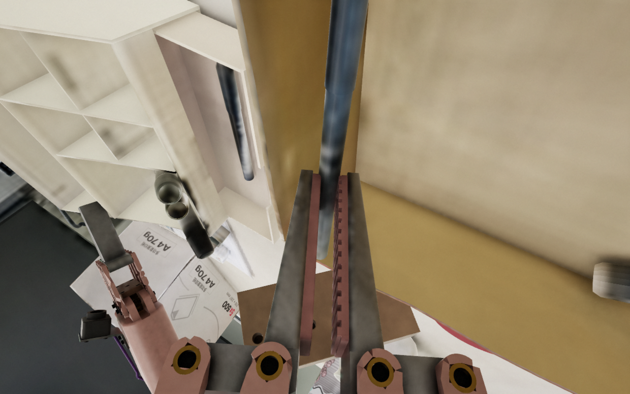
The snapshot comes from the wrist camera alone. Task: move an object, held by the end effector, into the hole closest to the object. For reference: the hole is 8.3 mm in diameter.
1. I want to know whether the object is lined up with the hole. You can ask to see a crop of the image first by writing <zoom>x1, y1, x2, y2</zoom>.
<zoom>220, 190, 390, 360</zoom>
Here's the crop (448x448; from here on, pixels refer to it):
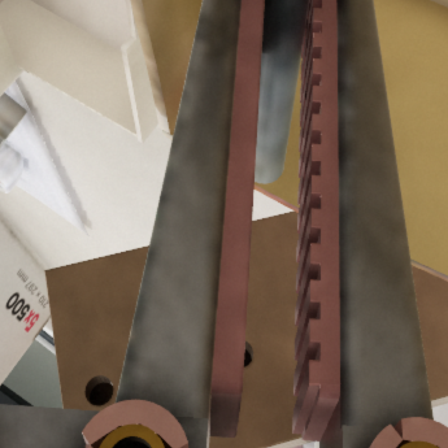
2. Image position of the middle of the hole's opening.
(239, 353)
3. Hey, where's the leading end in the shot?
(263, 168)
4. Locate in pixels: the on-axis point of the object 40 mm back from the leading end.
(278, 38)
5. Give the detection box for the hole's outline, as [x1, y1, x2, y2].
[225, 339, 253, 368]
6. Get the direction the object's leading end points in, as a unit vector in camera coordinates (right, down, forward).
[-0.05, 0.63, 0.77]
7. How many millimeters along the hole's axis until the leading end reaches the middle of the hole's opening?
Unclear when looking along the axis: probably 117 to 146 mm. A look from the side would settle it.
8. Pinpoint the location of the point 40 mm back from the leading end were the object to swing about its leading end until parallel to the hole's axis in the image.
(276, 65)
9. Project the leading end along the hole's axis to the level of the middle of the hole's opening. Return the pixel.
(242, 323)
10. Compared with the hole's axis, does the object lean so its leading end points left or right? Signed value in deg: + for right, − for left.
-1
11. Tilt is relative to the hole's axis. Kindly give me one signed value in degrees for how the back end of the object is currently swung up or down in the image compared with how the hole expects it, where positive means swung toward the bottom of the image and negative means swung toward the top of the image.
-7°
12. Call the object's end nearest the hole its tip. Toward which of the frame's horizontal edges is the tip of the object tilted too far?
Toward the bottom edge
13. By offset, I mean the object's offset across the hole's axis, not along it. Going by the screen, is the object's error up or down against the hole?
The error is up on the screen.
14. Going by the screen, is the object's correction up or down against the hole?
The correction is down on the screen.
